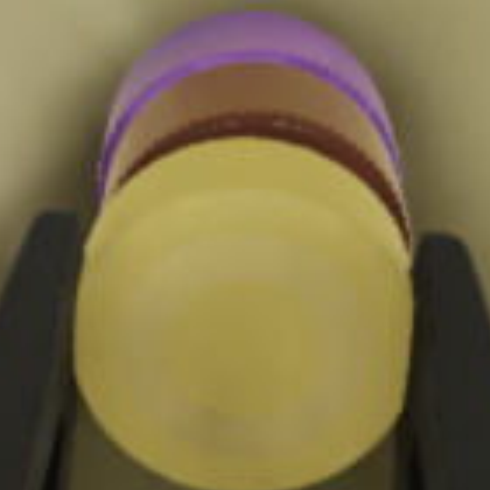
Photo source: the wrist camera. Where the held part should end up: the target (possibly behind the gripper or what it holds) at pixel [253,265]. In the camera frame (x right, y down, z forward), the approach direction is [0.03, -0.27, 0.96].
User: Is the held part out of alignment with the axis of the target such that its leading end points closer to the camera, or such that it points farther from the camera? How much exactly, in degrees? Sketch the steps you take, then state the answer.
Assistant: If it were straight, the held part would be seen about 24° from end-on
It's seen about 28° from end-on
Its tail end leans 28 - 24 = 4° farther from the camera, so its leading end points closer to the camera
Answer: closer, 4°
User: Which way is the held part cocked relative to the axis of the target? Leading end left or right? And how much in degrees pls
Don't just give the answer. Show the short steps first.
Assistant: Leading end at (245, 290)
10 mm back along its center line: (243, 347)
If it were straight, that would be at (246, 341)
The difference has a component of 3.1 px left
At about 12.14 px/mm, that's 3.1 / 12.14 = 0.3 mm
Its tail end leans asin(0.3 / 10) = 2° that way, so its leading end points right
Answer: right, 2°
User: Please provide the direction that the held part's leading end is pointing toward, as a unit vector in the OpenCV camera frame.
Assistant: [0.05, -0.32, 0.95]
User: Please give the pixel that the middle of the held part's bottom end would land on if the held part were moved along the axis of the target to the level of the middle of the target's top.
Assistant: (245, 270)
